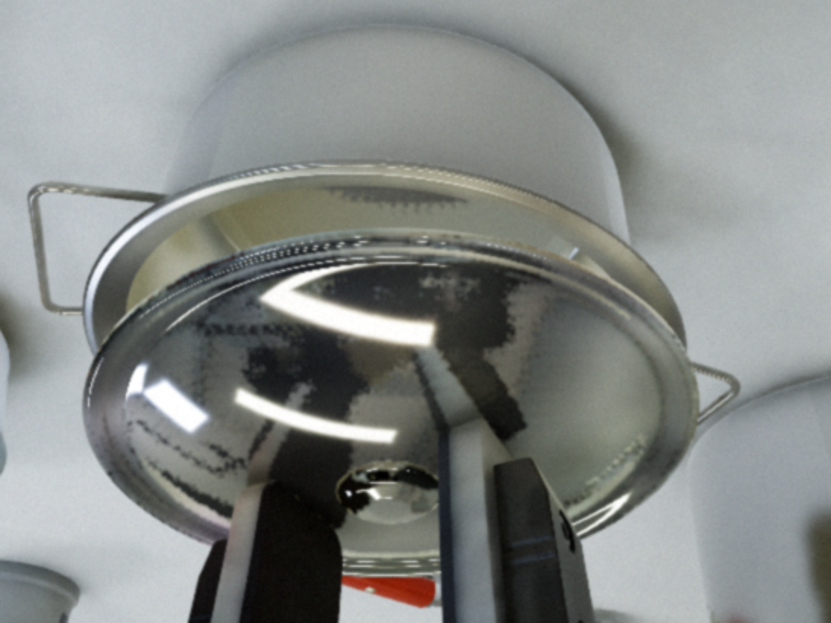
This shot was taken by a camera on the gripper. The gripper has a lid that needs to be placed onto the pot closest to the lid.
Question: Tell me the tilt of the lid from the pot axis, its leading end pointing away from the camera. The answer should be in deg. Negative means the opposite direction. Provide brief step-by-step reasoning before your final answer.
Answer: If it were straight, the lid would be seen about 62° from end-on
It's seen about 58° from end-on
Its back end leans 62 - 58 = 4° towards the camera, so its leading end points away from the camera
=> 4
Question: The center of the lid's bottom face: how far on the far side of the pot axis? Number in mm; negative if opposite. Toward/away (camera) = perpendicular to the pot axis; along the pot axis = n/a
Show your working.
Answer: Leading end at (388, 437), pot at (377, 368)
Gap along the axis ≈ 14.3 mm
Pushed straight on, it lands at (394, 358)
Its miss has a component of 11.8 px towards the camera
Scale that way ≈ 3.26 px/mm
Offset = 11.8 / 3.26 = 3.6 mm
=> -3.6
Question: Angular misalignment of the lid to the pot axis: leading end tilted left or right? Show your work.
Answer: Leading end at (388, 437)
10 mm back along its center line: (390, 498)
If it were straight, that would be at (384, 500)
The difference has a component of 5.6 px right
At about 6.89 px/mm, that's 5.6 / 6.89 = 0.8 mm
Its back end leans asin(0.8 / 10) = 5° that way, so its leading end points left
=> left
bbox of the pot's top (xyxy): [83, 159, 686, 497]
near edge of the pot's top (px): (392, 158)
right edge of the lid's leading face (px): (684, 443)
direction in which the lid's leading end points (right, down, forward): [0.00, -0.68, 0.74]
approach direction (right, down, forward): [0.09, -0.73, 0.68]
